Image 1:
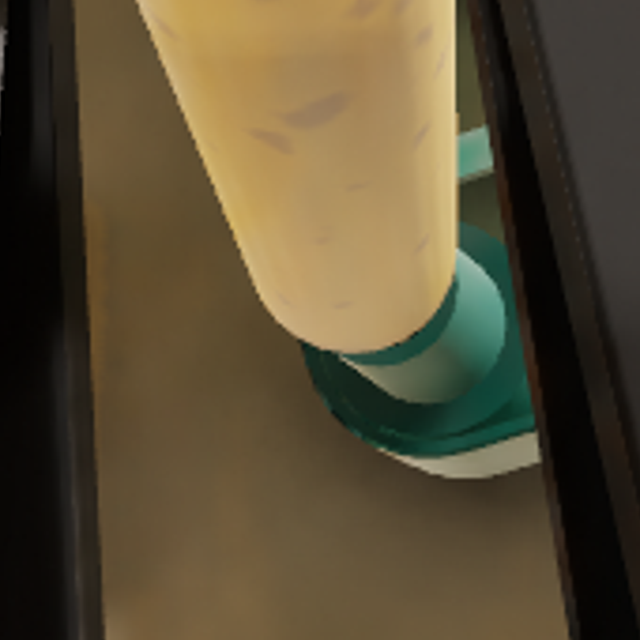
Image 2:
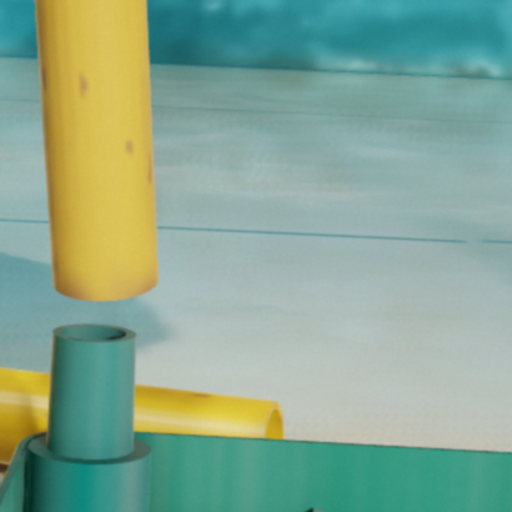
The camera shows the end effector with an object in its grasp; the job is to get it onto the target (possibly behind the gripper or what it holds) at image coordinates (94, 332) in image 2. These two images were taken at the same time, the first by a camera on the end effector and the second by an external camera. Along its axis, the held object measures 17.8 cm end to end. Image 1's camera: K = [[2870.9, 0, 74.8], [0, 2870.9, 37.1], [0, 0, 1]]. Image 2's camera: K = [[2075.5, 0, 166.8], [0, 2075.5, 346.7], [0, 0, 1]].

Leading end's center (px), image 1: (352, 250)
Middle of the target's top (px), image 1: (379, 287)
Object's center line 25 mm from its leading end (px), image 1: (341, 199)
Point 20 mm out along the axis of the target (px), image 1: (328, 248)
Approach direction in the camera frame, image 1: [0.33, 0.26, 0.91]
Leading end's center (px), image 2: (105, 281)
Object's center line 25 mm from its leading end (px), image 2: (98, 151)
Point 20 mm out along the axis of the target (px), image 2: (98, 226)
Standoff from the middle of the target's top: 9.9 mm
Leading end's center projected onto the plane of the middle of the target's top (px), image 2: (103, 333)
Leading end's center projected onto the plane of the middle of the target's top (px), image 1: (376, 269)
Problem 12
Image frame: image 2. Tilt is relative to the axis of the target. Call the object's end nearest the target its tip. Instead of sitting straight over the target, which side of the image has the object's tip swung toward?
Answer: Right
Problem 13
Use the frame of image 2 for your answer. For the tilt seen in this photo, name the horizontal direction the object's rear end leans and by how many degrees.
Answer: Left, 5°
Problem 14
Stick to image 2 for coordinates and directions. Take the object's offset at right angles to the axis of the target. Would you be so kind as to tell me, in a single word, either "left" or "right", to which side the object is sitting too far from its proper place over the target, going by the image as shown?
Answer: right
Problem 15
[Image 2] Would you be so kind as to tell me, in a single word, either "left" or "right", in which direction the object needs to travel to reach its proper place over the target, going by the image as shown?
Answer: left
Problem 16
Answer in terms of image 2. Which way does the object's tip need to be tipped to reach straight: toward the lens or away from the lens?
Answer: Toward the lens, by 11°.
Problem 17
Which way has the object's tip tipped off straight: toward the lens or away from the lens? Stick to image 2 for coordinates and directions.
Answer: Away from the lens, by 11°.
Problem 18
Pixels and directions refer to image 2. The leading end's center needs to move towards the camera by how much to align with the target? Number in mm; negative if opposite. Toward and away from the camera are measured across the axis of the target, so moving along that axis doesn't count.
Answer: -0.4
